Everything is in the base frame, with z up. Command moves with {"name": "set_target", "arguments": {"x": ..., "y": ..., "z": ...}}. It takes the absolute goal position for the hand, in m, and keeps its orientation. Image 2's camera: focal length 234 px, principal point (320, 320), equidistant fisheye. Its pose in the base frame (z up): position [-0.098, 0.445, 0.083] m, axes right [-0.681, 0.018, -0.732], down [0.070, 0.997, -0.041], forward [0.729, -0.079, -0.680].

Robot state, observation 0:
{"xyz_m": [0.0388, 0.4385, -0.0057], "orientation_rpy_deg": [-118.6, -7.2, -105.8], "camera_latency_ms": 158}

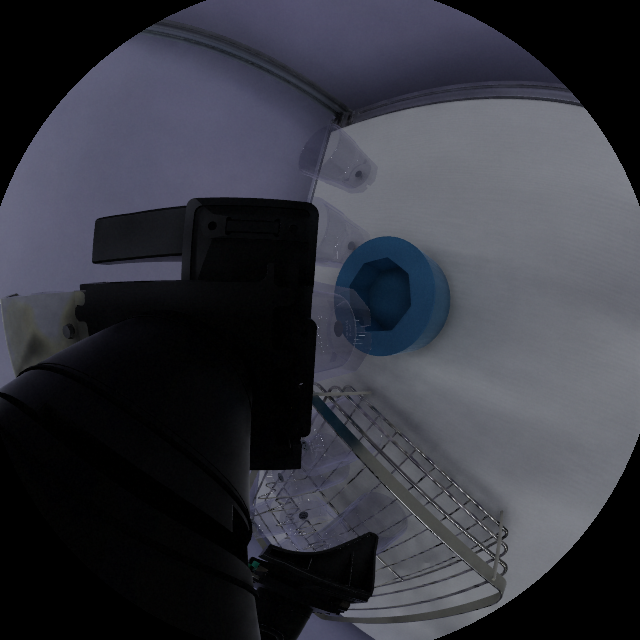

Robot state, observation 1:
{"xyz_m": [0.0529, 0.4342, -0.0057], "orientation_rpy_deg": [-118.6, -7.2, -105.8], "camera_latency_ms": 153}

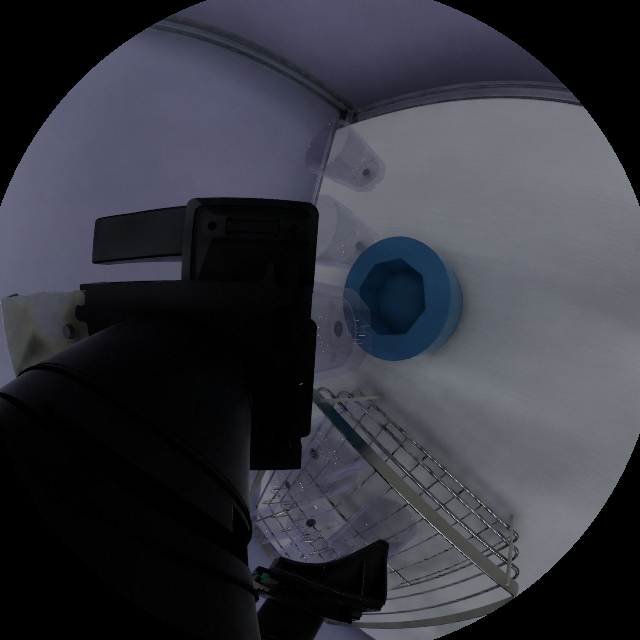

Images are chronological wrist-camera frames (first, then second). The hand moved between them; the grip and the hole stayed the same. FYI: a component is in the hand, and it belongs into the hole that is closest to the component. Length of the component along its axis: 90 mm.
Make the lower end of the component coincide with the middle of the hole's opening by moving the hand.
{"name": "set_target", "arguments": {"x": 0.0459, "y": 0.4016, "z": -0.0644}}
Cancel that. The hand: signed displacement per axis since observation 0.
[0.0141, -0.0043, 0.0000]
